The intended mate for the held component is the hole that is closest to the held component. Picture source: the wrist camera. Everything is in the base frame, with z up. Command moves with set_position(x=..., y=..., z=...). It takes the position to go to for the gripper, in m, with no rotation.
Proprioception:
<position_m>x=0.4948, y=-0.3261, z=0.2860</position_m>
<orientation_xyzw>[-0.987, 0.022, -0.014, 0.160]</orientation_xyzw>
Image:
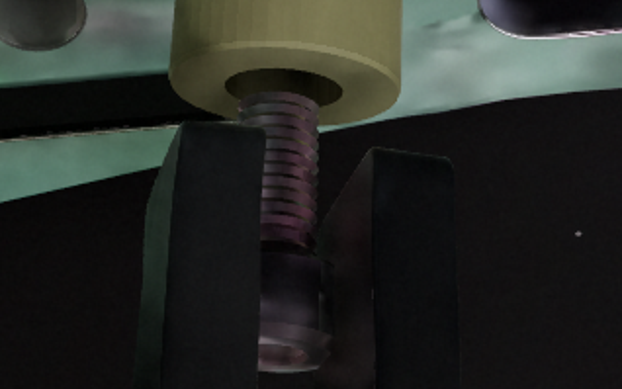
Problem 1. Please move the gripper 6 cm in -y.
set_position(x=0.4948, y=-0.3861, z=0.2860)
